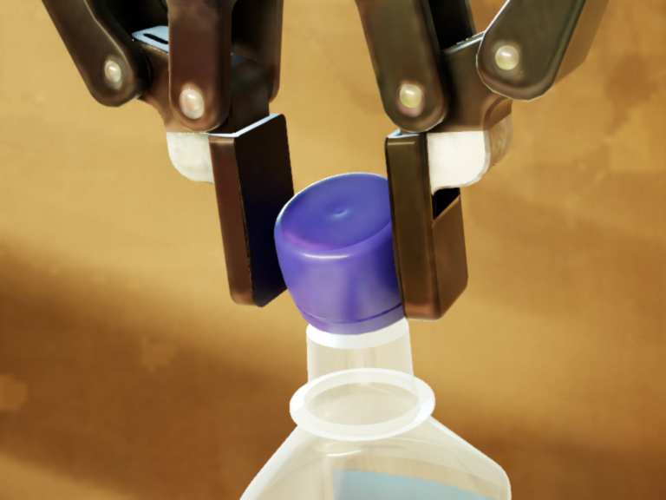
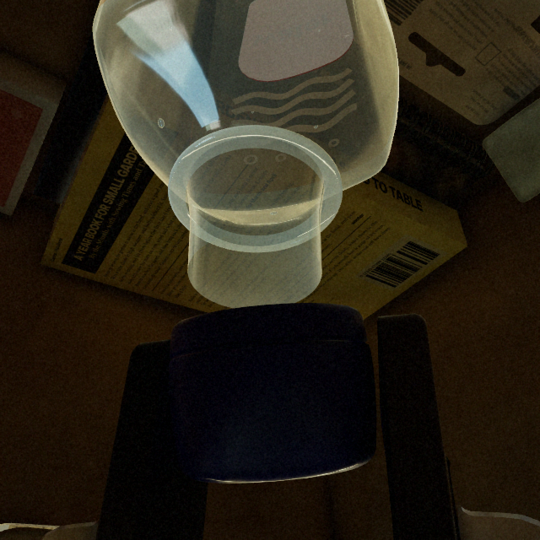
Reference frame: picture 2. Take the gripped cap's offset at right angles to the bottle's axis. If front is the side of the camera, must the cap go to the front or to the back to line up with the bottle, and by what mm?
To the back, 0.6 mm.
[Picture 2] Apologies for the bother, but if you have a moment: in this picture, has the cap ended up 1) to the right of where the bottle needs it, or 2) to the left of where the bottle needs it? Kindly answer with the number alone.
1
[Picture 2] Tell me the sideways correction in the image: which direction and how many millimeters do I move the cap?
Left, 1.9 mm
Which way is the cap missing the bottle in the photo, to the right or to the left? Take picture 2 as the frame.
It's missing it to the right.
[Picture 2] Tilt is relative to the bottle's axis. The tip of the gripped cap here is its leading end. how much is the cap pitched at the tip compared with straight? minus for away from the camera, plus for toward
+22°
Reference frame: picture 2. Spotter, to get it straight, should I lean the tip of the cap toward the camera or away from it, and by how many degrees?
Away from the camera, 22°
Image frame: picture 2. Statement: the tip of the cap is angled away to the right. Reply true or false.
false
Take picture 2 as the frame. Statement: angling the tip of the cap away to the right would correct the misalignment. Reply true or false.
true
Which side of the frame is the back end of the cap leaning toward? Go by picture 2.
Right
